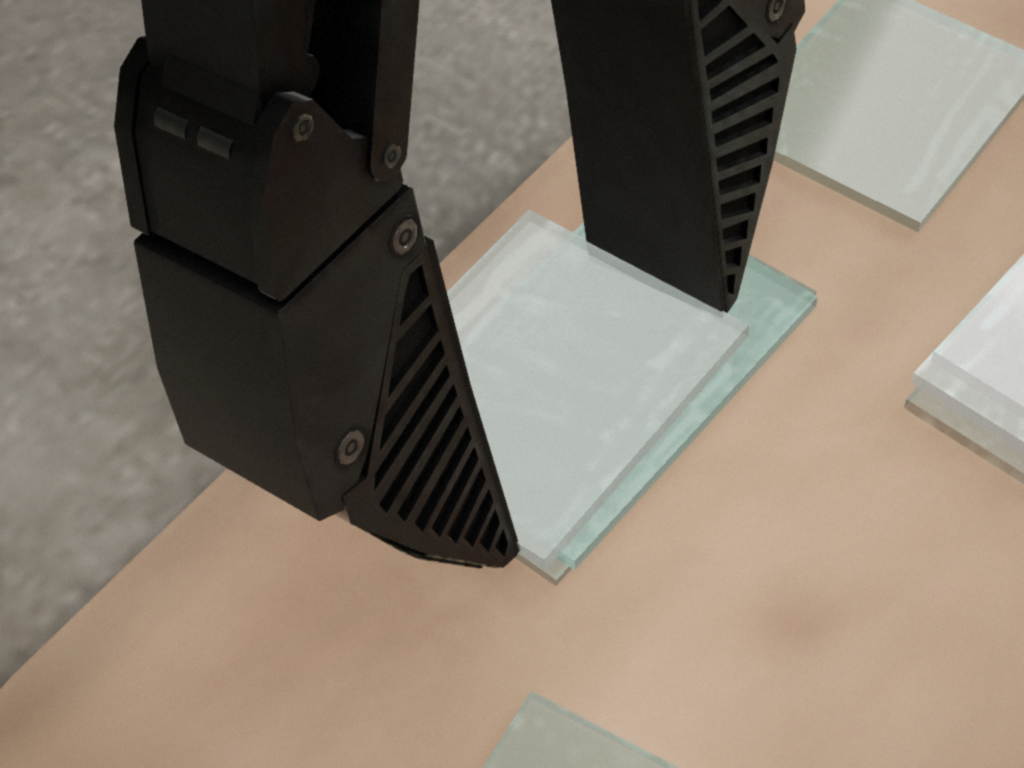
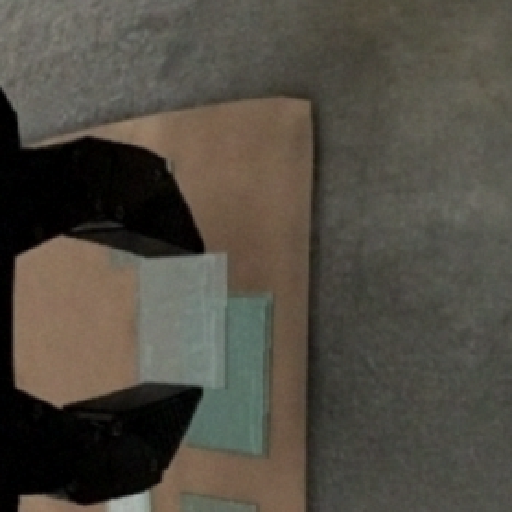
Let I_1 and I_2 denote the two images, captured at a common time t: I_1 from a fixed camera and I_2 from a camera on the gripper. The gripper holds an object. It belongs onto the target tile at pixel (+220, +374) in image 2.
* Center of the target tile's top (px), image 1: (601, 357)
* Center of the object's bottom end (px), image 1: (537, 383)
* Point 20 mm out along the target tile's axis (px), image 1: (603, 287)
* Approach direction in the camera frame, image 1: [0.02, 0.58, 0.81]
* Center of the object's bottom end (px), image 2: (181, 320)
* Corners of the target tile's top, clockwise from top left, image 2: (182, 296), (266, 298), (262, 456), (180, 442)
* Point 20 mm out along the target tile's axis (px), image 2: (197, 379)
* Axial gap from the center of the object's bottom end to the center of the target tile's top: 24.6 mm
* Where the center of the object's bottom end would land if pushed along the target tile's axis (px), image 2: (210, 320)
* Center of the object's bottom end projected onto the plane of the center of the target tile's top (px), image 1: (538, 468)

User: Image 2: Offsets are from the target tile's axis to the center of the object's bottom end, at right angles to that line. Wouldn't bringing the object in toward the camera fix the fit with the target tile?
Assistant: Yes

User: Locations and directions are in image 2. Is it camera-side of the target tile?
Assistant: No.

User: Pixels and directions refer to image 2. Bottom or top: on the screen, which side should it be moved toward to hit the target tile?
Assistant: bottom

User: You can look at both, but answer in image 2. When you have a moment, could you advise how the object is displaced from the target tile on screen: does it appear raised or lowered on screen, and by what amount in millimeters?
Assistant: Raised, 25.9 mm

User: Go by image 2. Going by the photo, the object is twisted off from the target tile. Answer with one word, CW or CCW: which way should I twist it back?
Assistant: CW
